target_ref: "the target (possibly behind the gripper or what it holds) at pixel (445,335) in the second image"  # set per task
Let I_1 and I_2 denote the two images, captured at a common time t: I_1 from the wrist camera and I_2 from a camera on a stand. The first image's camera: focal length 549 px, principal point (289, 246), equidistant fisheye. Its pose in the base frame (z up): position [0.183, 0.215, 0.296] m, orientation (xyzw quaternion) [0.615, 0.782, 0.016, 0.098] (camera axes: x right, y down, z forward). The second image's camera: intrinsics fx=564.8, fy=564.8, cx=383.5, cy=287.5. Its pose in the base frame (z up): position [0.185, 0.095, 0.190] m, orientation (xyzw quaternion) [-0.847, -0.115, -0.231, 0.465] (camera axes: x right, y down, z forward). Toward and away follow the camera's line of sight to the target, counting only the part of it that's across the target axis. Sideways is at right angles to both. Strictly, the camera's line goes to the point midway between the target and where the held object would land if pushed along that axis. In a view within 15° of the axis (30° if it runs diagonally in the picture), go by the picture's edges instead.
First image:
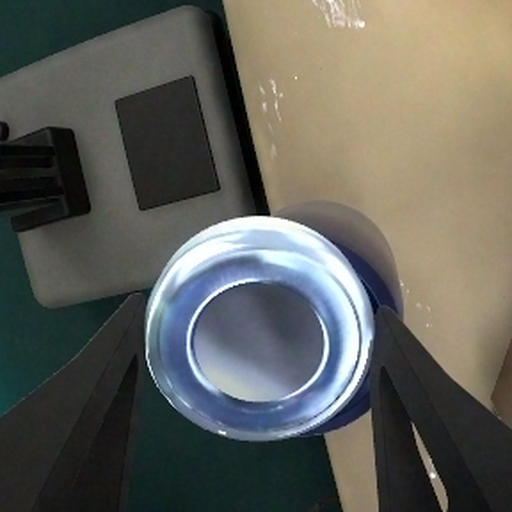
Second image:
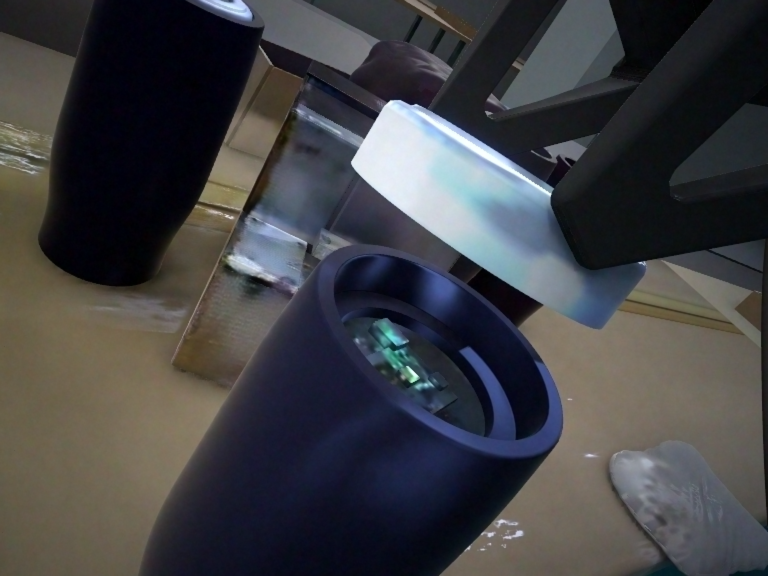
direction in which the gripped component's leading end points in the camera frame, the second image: [-0.53, 0.81, 0.26]
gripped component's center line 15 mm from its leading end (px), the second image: (519, 177)
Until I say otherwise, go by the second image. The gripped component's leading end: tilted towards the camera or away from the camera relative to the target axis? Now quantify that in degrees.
towards, 12°
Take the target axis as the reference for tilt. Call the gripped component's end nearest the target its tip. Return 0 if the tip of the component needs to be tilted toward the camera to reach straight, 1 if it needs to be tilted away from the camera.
1
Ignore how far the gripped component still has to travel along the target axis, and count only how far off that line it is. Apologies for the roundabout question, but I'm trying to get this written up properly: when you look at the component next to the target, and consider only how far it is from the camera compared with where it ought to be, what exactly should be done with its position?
Move it farther from the camera
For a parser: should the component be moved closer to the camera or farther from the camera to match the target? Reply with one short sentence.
It should be moved farther from the camera.
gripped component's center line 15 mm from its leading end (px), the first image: (259, 346)
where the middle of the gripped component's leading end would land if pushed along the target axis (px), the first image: (275, 298)
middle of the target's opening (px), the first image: (292, 341)
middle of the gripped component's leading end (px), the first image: (258, 323)
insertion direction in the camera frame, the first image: [0.13, -0.15, 0.98]
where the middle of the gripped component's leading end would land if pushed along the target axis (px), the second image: (403, 337)
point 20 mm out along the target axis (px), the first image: (284, 362)
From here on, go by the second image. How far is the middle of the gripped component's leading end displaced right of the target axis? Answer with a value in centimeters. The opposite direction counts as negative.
-0.75
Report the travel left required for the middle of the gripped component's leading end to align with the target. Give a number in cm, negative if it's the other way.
-0.75
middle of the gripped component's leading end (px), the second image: (476, 240)
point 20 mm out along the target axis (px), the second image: (492, 275)
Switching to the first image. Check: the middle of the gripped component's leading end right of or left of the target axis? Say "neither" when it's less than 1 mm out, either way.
left
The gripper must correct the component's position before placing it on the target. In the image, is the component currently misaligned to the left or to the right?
To the left
